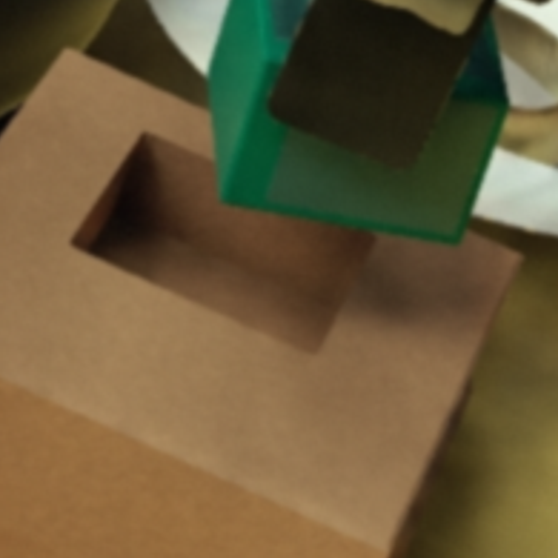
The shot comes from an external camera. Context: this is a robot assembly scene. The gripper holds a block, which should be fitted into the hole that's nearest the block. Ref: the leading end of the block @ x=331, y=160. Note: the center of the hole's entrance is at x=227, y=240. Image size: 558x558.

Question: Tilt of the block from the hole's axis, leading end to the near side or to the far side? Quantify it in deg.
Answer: 1° to the far side
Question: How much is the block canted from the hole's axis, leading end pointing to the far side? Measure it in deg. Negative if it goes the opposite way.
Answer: 1
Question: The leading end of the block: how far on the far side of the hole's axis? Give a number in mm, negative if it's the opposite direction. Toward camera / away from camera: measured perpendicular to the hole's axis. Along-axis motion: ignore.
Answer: 1.3
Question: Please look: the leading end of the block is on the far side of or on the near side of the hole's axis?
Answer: far side
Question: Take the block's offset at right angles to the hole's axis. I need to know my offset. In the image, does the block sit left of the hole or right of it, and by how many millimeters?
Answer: Right of it, 9.2 mm
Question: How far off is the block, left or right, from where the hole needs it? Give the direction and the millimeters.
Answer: 9.2 mm right
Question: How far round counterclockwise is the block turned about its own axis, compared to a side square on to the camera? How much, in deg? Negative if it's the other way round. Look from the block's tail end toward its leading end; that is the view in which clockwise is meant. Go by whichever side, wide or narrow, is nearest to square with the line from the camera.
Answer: 14
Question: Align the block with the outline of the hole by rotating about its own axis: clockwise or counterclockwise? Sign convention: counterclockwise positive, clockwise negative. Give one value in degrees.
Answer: -20
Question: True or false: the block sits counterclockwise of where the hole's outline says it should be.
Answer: True.
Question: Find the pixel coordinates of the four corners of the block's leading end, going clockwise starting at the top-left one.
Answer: x=205, y=73, x=436, y=117, x=460, y=249, x=218, y=205
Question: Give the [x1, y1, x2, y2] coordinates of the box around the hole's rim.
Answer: [67, 129, 379, 357]
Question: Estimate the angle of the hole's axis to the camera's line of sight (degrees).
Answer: 58
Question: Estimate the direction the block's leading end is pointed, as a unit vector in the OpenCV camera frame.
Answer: [-0.30, 0.79, 0.53]
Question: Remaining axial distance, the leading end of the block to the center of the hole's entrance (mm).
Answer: 18.2 mm
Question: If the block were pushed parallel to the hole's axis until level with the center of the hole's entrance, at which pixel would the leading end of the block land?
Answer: x=289, y=260
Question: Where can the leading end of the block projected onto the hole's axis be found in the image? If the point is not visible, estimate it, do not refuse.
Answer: x=268, y=139
